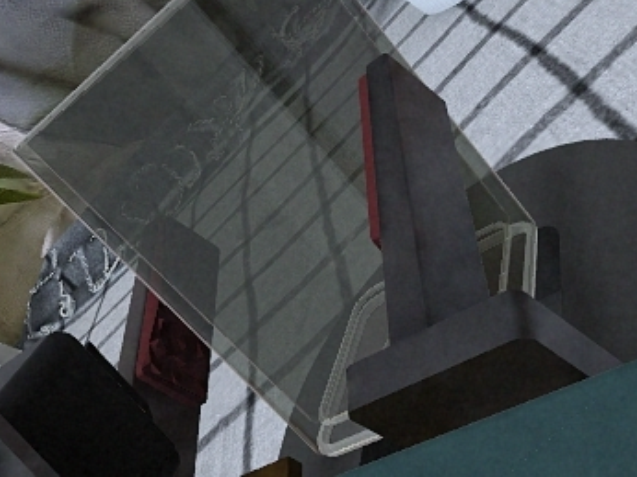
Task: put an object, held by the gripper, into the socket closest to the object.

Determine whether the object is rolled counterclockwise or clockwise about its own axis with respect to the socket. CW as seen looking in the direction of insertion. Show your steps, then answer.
Across its leading end, its midline runs from [344, 379] to [538, 290]
Matched to the socket, that would run from [345, 375] to [538, 294]
So it's rolled about 3° counterclockwise
Answer: counterclockwise
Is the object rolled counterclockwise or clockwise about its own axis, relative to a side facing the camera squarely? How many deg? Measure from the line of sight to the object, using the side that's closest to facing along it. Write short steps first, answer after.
Across its leading end, its midline runs from [344, 379] to [538, 290]
Square to the camera, that would run from [343, 419] to [524, 257]
So it's rolled about 33° clockwise
Answer: clockwise, 33°
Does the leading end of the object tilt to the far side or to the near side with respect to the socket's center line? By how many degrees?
near side, 3°
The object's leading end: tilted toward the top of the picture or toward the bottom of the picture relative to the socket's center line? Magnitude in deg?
down, 8°
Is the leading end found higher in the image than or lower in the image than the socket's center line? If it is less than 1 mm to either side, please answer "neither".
neither
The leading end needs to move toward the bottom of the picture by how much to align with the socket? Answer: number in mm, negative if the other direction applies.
-0.6
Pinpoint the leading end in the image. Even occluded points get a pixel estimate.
[433, 338]
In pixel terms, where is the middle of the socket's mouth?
[458, 355]
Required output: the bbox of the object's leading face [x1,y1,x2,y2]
[316, 219, 542, 468]
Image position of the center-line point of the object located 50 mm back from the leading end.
[286, 174]
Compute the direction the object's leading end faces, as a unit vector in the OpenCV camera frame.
[0.66, 0.74, 0.13]
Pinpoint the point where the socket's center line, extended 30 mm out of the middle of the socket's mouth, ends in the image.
[362, 275]
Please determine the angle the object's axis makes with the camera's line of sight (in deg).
63°
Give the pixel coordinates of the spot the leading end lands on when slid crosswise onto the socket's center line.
[435, 335]
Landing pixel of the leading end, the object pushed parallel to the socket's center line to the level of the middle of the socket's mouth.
[457, 357]
